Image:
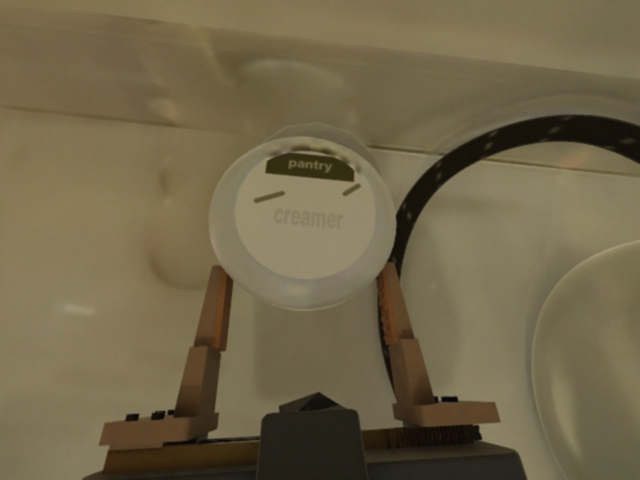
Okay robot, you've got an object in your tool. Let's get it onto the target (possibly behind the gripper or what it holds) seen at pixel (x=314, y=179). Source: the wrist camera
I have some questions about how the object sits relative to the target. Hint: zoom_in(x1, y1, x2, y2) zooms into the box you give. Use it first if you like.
zoom_in(160, 50, 530, 420)
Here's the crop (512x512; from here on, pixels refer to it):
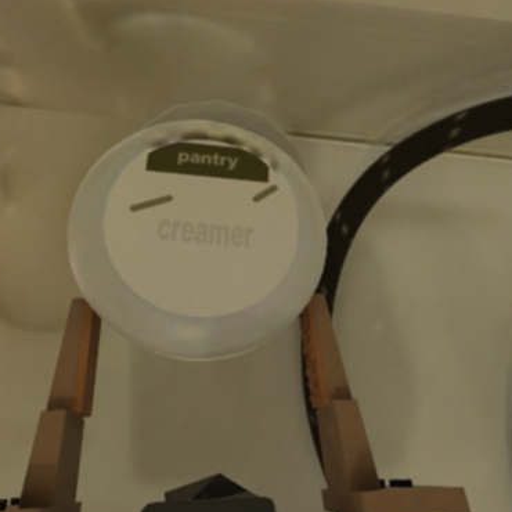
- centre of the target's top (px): (213, 179)
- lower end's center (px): (201, 241)
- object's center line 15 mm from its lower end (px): (201, 226)
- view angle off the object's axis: 21°
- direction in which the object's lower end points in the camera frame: [-0.06, 0.30, 0.95]
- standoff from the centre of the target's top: 6.5 mm
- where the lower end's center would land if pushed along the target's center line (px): (200, 247)
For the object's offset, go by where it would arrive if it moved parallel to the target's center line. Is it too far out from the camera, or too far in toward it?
Too far in toward the camera, 31.0 mm.
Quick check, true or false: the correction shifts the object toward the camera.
False
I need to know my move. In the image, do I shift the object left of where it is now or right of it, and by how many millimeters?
Right of it, 3.5 mm
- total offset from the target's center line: 31.2 mm
